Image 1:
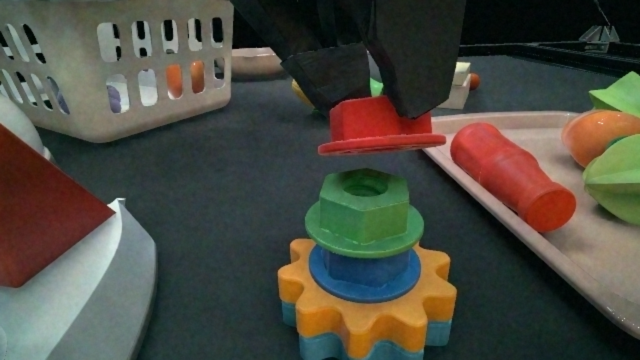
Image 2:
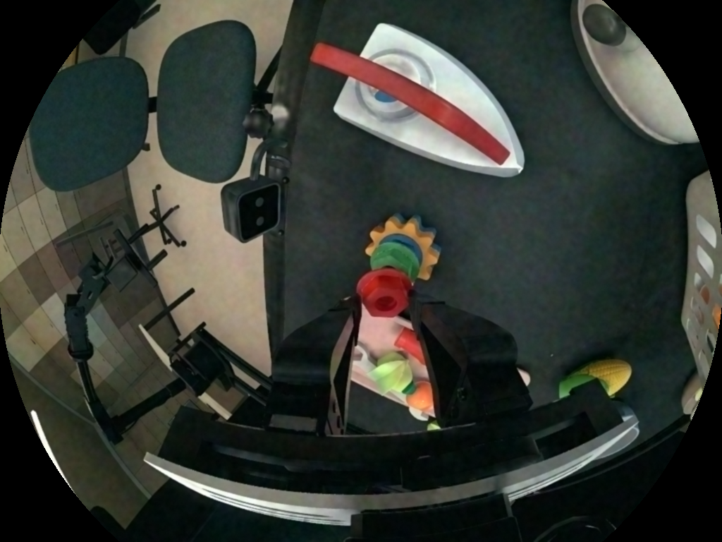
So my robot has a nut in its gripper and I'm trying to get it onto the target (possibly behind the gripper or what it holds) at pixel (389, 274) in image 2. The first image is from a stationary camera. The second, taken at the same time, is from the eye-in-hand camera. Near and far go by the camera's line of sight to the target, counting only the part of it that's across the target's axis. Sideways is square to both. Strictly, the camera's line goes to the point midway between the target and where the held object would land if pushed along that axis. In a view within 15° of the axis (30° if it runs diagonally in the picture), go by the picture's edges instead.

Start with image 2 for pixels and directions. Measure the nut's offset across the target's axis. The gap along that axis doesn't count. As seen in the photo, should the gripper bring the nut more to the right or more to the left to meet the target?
It should bring it more to the left.
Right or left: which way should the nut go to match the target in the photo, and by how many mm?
Left, 2.2 mm
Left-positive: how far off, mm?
-2.2 mm
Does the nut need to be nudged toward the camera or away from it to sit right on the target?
Toward it
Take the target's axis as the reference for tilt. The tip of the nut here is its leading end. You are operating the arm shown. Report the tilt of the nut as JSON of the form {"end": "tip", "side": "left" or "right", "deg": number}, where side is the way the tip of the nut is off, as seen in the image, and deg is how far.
{"end": "tip", "side": "left", "deg": 24}
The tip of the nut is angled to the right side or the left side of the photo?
It is angled to the left side.
